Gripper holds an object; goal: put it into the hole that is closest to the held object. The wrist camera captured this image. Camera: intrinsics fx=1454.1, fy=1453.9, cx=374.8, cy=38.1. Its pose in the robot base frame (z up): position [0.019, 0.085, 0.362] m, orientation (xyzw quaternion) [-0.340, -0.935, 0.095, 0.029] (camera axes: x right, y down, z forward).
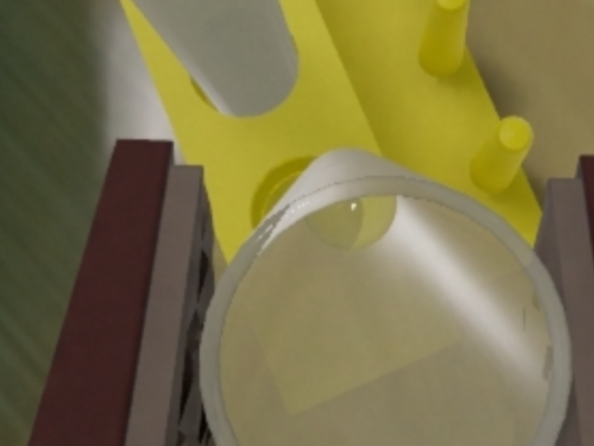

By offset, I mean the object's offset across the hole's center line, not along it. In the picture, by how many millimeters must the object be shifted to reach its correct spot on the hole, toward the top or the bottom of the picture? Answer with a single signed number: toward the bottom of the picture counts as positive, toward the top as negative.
+2.3 mm

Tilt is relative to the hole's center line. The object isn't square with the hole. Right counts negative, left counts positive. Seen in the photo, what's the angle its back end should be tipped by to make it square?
2.2°

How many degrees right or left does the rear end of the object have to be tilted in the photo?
2.2° left.

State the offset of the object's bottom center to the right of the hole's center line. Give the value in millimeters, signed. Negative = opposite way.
8.1

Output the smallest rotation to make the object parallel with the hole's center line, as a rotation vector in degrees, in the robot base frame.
[7, -3, 0]

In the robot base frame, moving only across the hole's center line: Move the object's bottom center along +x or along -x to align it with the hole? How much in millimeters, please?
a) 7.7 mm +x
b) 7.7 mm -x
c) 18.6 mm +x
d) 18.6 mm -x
a

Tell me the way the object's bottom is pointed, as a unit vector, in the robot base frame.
[-0.06, -0.13, -0.99]

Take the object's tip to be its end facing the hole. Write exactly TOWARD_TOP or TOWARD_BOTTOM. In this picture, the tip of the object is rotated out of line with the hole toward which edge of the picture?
TOWARD_TOP

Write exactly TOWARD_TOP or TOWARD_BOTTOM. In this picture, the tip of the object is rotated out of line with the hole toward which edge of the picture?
TOWARD_TOP

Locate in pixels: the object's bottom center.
(348, 199)

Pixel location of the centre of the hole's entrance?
(306, 212)

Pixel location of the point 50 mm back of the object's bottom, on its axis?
(351, 213)

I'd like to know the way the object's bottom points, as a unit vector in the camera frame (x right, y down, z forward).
[-0.03, 0.07, 1.00]

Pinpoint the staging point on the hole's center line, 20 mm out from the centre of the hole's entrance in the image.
(300, 203)

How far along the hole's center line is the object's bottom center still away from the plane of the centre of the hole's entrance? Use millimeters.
Can't tell exactly when looking along the axis: roughly 0 to 24 mm. A look from the side would settle it.

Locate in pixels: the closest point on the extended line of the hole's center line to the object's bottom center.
(305, 211)

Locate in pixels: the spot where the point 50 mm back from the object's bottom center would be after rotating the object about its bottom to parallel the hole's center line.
(339, 170)

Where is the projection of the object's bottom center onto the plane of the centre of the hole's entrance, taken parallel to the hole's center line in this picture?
(348, 200)

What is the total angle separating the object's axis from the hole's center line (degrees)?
7.9 deg
